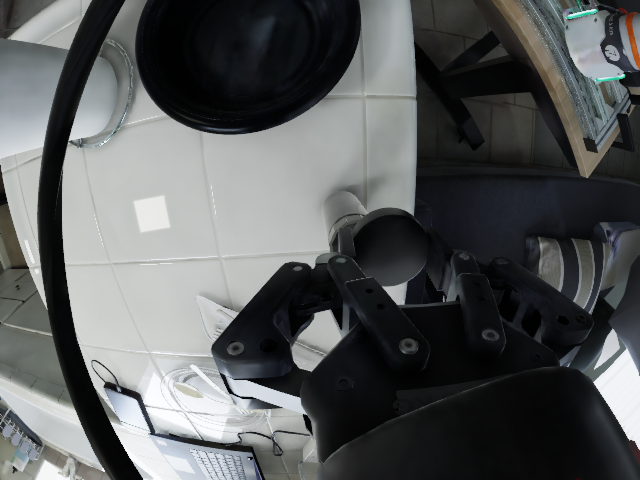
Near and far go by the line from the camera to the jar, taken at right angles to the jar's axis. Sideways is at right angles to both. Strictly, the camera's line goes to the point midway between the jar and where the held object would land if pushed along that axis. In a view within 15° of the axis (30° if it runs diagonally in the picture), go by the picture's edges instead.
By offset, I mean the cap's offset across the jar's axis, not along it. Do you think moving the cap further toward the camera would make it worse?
Yes
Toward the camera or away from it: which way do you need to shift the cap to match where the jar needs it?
Away
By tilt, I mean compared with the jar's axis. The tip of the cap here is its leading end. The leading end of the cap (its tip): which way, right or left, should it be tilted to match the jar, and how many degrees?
Left, 7°
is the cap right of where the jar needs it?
yes
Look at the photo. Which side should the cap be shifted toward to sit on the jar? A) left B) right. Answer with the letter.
A
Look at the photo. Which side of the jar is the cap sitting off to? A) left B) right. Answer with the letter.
B
